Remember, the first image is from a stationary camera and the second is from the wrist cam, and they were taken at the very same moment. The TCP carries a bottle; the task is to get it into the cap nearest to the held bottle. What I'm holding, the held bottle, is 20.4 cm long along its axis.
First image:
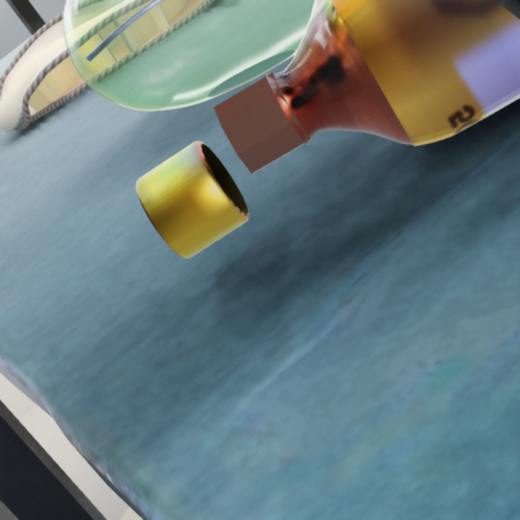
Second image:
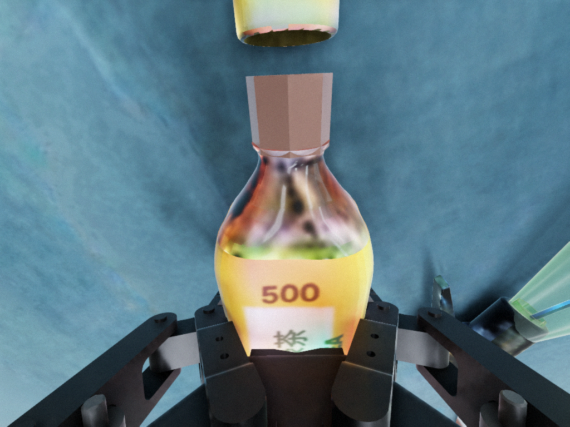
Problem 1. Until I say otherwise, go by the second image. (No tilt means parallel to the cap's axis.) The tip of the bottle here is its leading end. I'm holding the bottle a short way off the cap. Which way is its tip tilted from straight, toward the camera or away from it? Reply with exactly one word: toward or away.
toward

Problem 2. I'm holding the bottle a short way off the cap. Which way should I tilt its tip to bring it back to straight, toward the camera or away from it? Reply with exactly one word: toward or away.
away

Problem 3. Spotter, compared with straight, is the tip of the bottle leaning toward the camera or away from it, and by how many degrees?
Toward the camera, 3°

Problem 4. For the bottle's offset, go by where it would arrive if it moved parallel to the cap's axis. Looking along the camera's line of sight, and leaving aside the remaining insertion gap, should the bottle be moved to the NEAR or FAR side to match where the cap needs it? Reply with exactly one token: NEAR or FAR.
FAR

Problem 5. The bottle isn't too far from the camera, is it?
No, it isn't.

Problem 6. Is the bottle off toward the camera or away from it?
toward
